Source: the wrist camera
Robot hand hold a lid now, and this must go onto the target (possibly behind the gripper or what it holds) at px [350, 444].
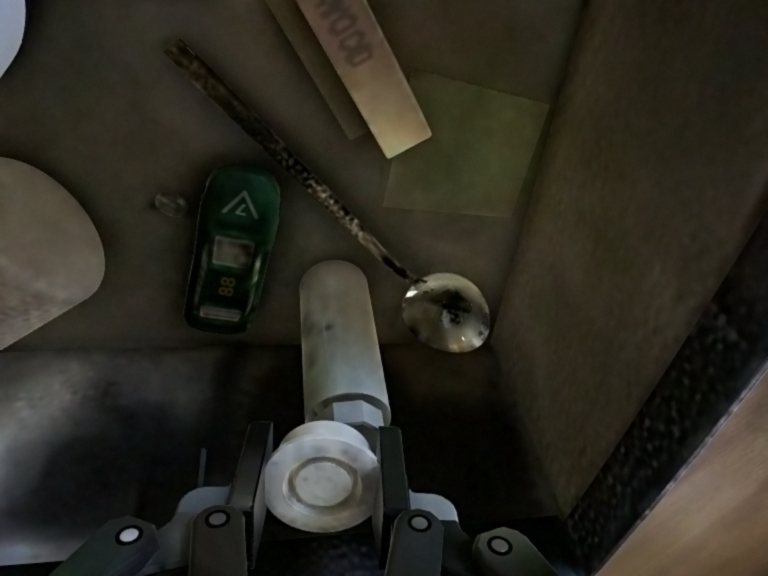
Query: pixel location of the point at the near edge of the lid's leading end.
(321, 419)
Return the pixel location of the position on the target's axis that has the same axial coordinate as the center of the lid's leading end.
(352, 461)
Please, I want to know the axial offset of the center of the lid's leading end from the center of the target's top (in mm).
6.0 mm
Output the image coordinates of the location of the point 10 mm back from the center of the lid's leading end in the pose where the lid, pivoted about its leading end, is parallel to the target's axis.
(326, 487)
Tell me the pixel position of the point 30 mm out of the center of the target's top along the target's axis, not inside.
(360, 534)
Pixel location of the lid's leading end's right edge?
(371, 455)
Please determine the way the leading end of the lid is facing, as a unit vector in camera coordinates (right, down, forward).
[-0.04, -0.43, 0.90]
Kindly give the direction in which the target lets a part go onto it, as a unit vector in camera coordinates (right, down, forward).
[-0.13, -0.62, 0.77]
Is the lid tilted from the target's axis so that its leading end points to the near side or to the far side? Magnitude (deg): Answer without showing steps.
far side, 13.6°
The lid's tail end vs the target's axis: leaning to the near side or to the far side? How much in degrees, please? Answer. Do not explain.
near side, 13.6°
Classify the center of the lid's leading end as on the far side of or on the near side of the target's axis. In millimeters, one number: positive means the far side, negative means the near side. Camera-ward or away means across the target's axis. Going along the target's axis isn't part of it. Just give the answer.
-3.0
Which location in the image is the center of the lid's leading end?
(324, 458)
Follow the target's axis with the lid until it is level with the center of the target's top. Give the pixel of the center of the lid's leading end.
(323, 441)
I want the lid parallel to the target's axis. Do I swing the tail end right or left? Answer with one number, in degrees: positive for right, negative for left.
4.7
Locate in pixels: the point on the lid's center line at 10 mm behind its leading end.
(323, 481)
